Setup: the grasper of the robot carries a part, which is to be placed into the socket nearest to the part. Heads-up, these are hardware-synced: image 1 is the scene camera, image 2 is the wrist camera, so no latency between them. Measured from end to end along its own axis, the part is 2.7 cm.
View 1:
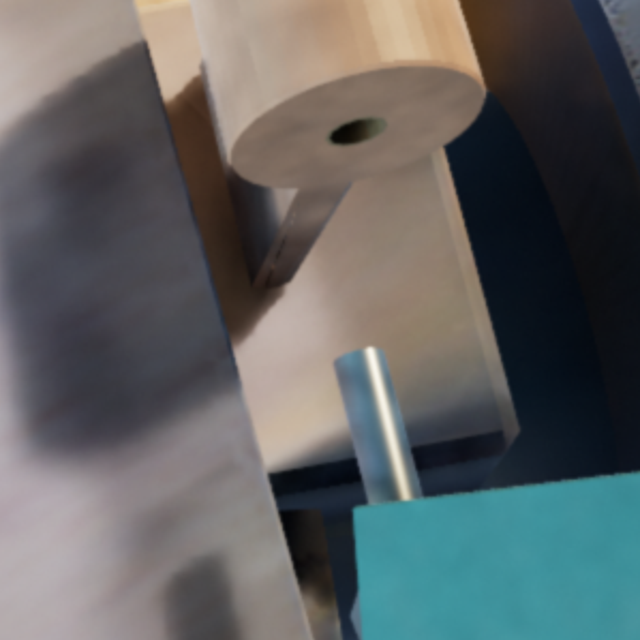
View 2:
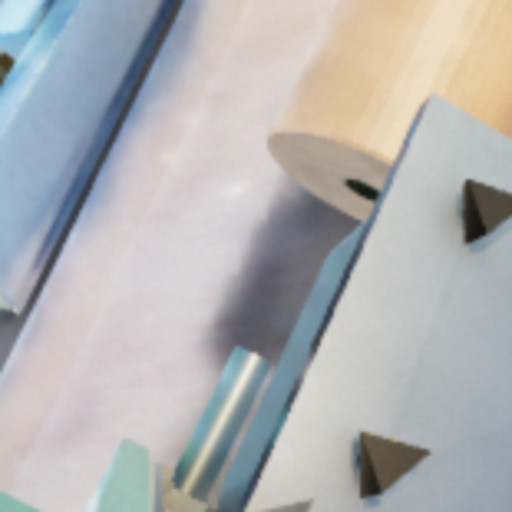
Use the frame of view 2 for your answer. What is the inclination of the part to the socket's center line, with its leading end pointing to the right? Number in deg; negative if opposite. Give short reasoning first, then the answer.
Leading end at x=253, y=355
20 mm back along its center line: x=192, y=481
If it were straight, that would be at x=192, y=480
The difference has a component of 0.3 px to the right
At about 7.0 px/mm, that's 0.3 / 7.0 = 0.0 mm
Its tail end leans asin(0.0 / 20) = 0° that way
=> 0
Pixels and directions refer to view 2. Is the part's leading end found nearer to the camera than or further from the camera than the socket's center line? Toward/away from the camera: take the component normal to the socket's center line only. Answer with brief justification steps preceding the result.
View 2: leading end at x=253, y=355, socket at x=365, y=191
View 1: leading end at x=358, y=357, socket at x=356, y=131
Let g be the gap along the axis, d the offset away from view 2's camera, and s the offset to the right in view 2
s ≈ -4.0 mm
In view 2 it looks 27.9 mm out along the axis: 0.96 g + 0.28 d = 27.9
In view 1 it looks -6.6 mm across the axis (right is positive): -0.84 d + 0.54 s = -6.6
Solving: g = 27.5 mm, d = 5.3 mm
=> Further
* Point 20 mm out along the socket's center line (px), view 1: x=398, y=283
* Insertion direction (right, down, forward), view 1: [-0.19, -0.92, 0.35]
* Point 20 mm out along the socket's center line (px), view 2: x=304, y=316
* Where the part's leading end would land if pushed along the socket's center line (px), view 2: x=336, y=187
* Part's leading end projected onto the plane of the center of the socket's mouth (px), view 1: x=303, y=145
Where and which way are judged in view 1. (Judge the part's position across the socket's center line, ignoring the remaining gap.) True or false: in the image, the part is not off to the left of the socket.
False
